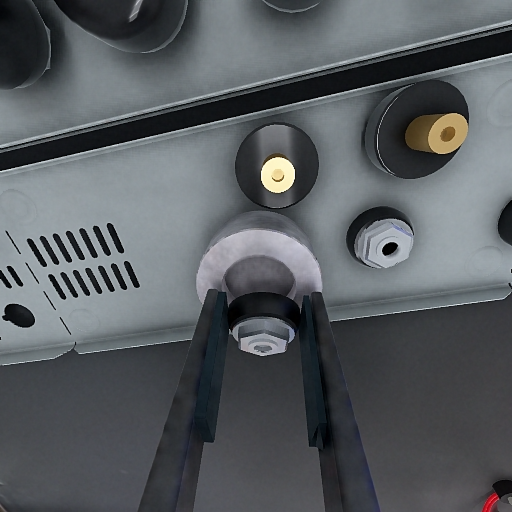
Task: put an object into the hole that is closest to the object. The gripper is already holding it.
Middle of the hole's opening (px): (258, 288)
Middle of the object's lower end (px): (263, 313)
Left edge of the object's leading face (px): (227, 311)
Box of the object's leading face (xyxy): [227, 291, 300, 330]
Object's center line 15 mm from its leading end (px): (262, 348)
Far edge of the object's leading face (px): (262, 330)
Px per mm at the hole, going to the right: 2.3
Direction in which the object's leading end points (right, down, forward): [0.04, -0.73, 0.68]
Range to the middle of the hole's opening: 11.7 cm
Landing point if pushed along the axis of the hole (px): (264, 300)
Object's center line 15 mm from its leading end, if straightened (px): (263, 339)
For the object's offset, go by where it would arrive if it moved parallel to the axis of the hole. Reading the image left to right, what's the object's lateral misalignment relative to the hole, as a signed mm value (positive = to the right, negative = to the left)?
+2.6 mm
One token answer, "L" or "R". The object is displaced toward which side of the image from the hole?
R
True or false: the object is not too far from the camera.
False
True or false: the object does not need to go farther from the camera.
True
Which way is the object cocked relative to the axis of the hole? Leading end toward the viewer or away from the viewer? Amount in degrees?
Toward, 21°
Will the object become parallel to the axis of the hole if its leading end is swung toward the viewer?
No
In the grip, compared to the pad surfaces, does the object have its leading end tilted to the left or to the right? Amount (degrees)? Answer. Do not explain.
0°
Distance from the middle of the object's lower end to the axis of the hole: 6.7 mm
